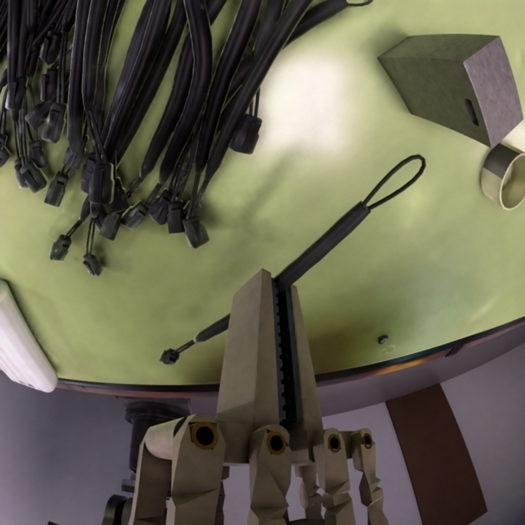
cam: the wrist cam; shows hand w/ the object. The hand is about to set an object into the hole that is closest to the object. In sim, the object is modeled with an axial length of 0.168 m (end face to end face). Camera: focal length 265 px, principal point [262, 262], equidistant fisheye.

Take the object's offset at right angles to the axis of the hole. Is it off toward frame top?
No
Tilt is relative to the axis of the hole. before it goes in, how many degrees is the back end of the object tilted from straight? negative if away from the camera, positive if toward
-10°
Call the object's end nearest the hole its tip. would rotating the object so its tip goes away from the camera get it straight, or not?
yes
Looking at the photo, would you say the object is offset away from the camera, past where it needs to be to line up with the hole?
No
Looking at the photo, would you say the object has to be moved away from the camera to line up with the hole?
Yes
